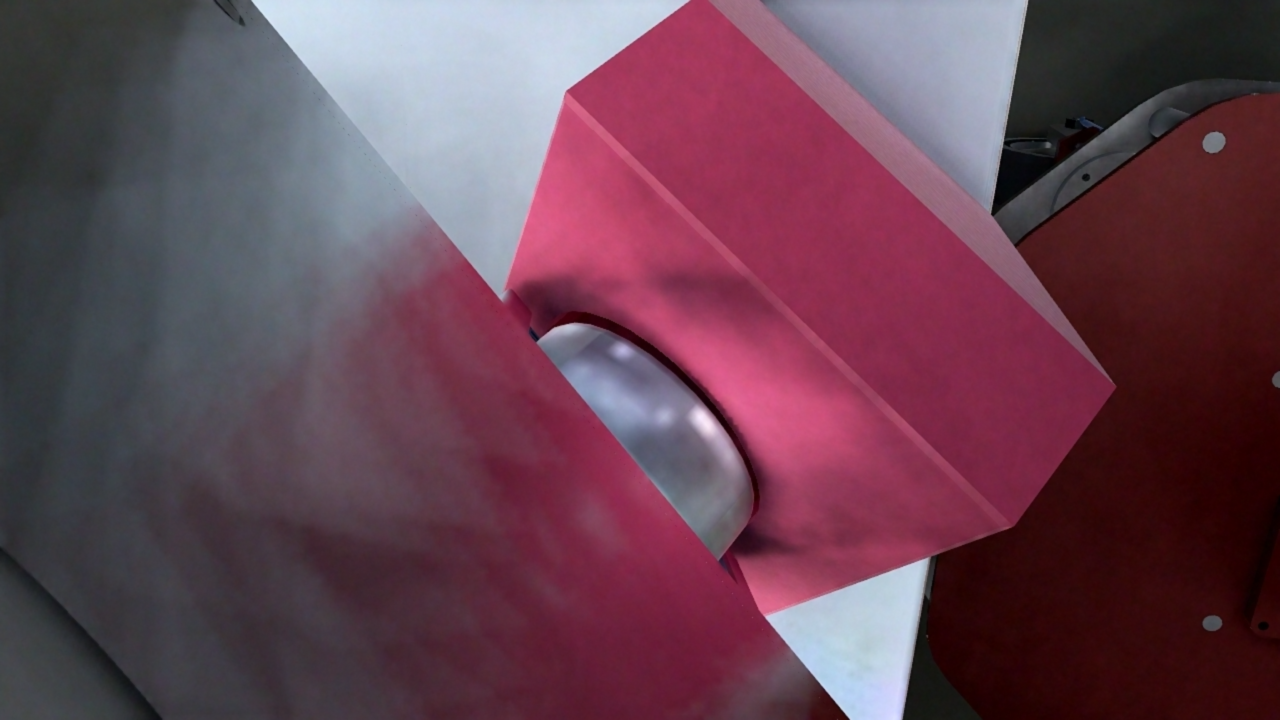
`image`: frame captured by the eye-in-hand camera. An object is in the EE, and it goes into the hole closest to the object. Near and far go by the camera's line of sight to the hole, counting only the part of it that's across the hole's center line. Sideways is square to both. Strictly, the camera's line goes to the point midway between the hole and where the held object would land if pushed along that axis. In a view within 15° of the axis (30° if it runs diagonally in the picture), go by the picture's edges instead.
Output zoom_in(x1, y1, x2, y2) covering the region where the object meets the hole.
zoom_in(380, 140, 790, 550)
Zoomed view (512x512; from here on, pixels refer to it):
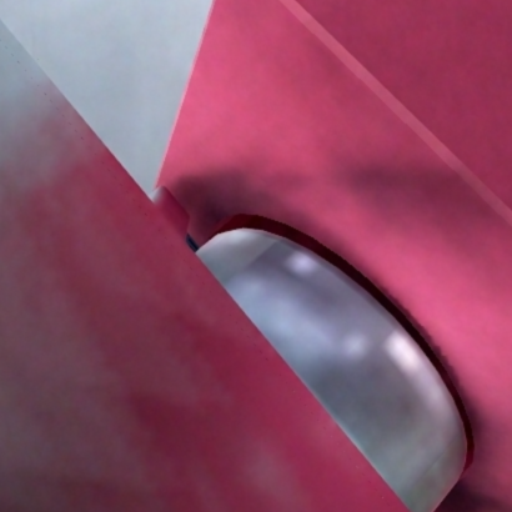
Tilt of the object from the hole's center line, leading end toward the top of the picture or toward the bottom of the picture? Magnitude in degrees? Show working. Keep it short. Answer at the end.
Leading end at (336, 356)
10 mm back along its center line: (285, 407)
If it were straight, that would be at (284, 406)
The difference has a component of 1.4 px toward the bottom of the picture
At about 7.83 px/mm, that's 1.4 / 7.83 = 0.2 mm
Its rear end leans asin(0.2 / 10) = 1° that way, so its leading end points toward the top of the picture
Answer: up, 1°
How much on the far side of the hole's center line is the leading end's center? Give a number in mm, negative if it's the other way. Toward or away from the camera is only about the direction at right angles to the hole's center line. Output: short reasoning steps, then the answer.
Leading end at (336, 356), hole at (333, 355)
Gap along the axis ≈ 1.1 mm
Pushed straight in, it lands at (341, 350)
Its miss has a component of 9.0 px to the near side
Scale that way ≈ 2.99 px/mm
Offset = 9.0 / 2.99 = 3.0 mm
Answer: -3.0
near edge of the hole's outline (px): (390, 299)
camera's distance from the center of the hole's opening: 17.2 cm
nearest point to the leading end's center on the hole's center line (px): (328, 360)
